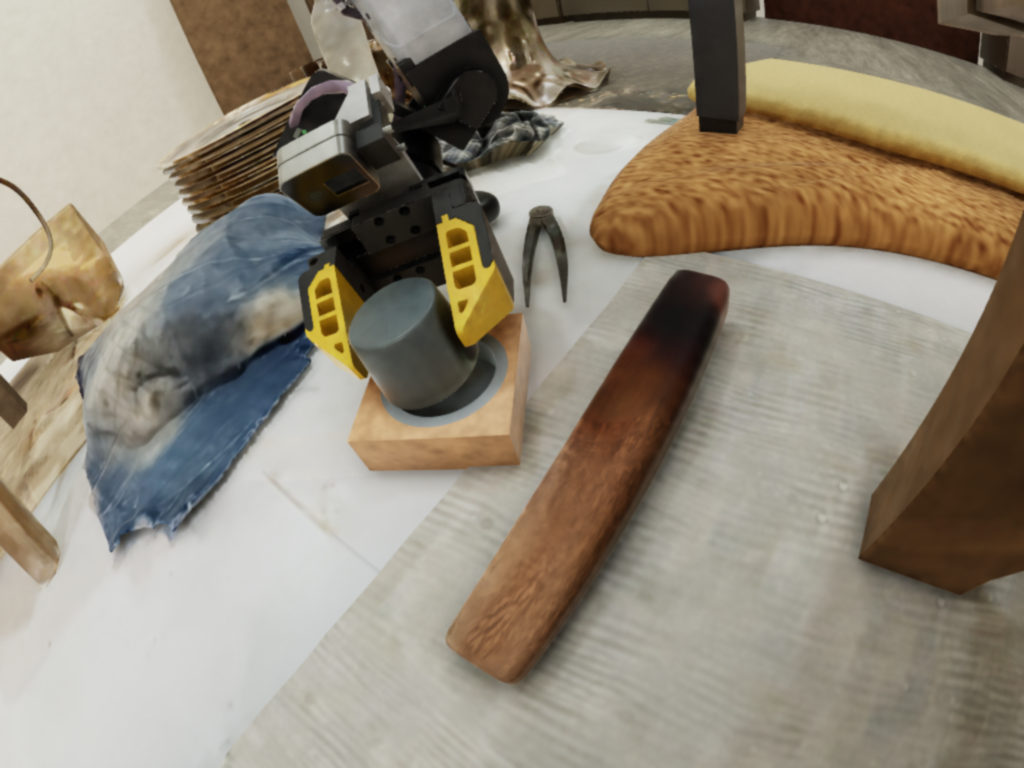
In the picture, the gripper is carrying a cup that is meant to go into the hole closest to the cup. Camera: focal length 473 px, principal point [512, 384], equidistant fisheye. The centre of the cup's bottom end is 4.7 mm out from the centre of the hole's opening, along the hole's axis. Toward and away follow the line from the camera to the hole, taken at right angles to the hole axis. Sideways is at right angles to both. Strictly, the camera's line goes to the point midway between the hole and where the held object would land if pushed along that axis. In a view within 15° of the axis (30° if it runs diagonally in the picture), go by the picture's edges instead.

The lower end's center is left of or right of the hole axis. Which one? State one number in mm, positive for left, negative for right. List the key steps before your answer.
Lower end at [429, 365], hole at [442, 373]
Gap along the axis ≈ 4.7 mm
Pushed straight in, it lands at [432, 371]
Its miss has a component of 8.4 px left
Scale that way ≈ 1.8 px/mm
Offset = 8.4 / 1.8 = 4.7 mm
Answer: 4.7
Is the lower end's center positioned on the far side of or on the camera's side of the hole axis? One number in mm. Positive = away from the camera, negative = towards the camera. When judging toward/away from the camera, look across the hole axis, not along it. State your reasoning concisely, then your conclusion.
Lower end at [429, 365], hole at [442, 373]
Gap along the axis ≈ 4.7 mm
Pushed straight in, it lands at [432, 371]
Its miss has a component of 6.2 px away from the camera
Scale that way ≈ 1.19 px/mm
Offset = 6.2 / 1.19 = 5.2 mm
Answer: 5.2
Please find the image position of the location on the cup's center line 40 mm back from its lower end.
[392, 315]
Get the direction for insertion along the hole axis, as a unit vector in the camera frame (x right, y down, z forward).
[0.21, 0.67, 0.72]
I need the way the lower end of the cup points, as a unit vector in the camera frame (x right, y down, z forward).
[0.35, 0.60, 0.72]
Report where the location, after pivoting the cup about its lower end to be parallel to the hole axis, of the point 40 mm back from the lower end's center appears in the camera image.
[403, 309]
